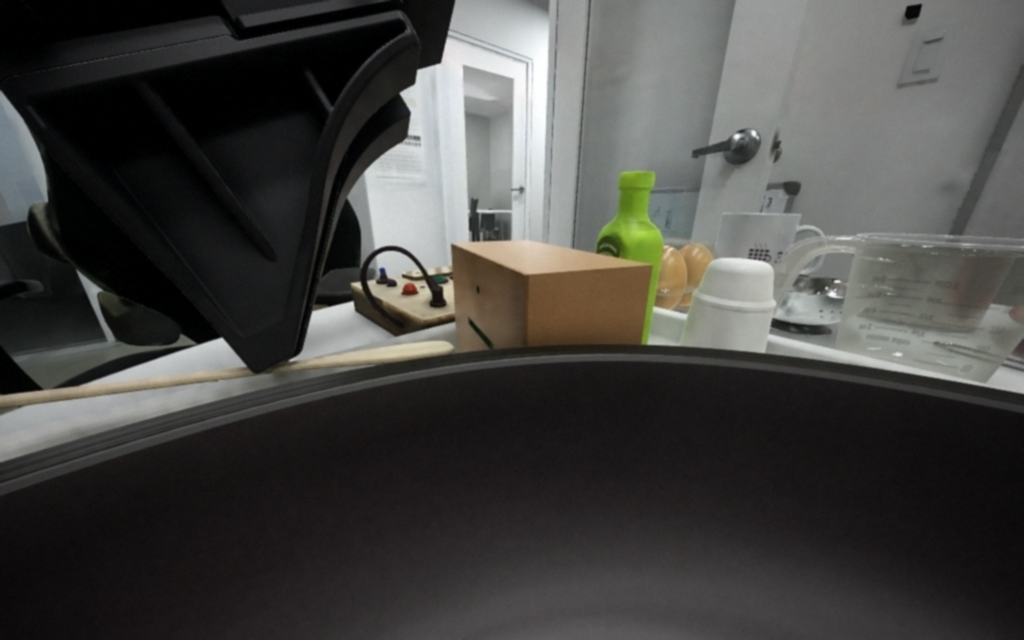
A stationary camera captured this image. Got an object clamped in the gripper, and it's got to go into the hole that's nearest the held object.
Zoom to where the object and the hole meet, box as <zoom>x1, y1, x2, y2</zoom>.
<zoom>150, 160, 600, 610</zoom>
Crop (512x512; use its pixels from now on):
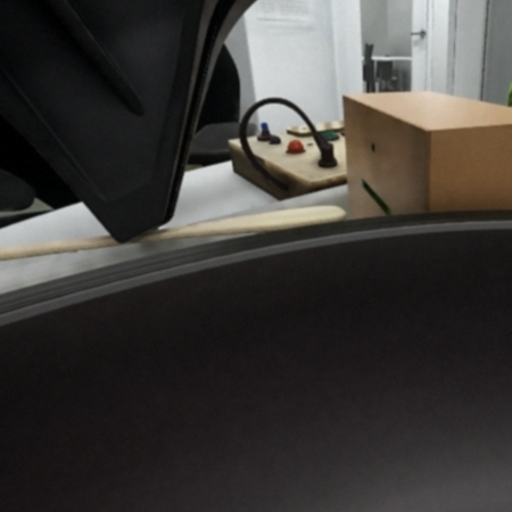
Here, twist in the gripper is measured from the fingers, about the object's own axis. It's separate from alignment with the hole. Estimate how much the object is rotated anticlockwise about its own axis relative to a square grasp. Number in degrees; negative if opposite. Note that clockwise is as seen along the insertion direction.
-7
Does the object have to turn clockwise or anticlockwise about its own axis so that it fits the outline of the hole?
Clockwise
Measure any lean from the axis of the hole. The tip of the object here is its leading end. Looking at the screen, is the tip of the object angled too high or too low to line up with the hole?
Too low
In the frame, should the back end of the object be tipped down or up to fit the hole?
down
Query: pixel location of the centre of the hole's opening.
(374, 196)
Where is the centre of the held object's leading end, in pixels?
(343, 211)
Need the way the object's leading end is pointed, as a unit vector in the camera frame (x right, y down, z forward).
[0.93, -0.09, 0.37]
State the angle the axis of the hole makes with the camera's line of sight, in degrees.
75 degrees
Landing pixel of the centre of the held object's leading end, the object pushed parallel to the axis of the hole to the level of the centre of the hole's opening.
(375, 207)
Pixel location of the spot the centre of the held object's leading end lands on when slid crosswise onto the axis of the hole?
(342, 200)
